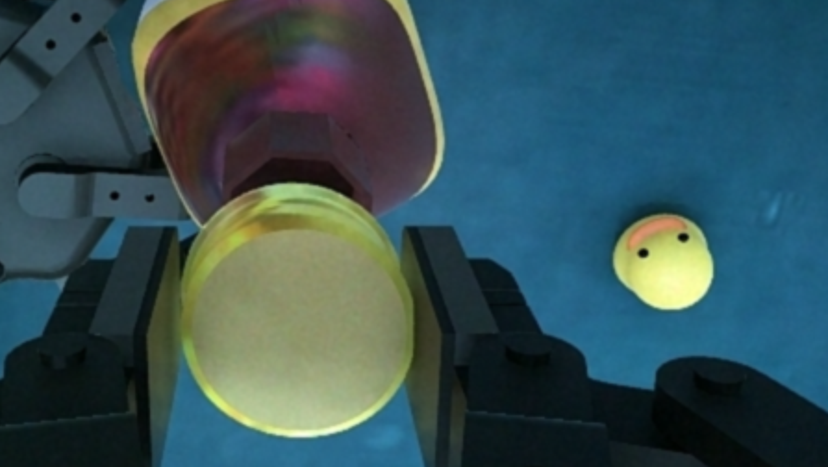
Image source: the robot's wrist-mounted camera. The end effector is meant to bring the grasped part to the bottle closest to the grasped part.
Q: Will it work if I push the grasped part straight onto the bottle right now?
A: No. Swing the grasped part's back end 15° away from the camera, pivoting on its leading end. Shift the grasped part 1.0 mm right. Then guide it straight on.

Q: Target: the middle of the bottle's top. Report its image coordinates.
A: (295, 220)

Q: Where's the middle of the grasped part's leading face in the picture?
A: (292, 288)

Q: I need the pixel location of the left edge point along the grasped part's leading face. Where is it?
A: (182, 294)

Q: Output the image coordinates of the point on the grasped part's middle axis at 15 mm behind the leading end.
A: (294, 315)

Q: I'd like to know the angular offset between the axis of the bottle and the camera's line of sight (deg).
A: 26

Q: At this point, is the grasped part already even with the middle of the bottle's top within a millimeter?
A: No

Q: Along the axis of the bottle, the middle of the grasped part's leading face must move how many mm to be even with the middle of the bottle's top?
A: 24.8 mm

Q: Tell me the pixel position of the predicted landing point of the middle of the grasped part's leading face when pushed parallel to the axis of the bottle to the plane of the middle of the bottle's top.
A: (289, 217)

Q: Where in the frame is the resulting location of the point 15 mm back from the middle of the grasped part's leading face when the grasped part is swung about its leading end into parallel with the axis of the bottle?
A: (294, 342)
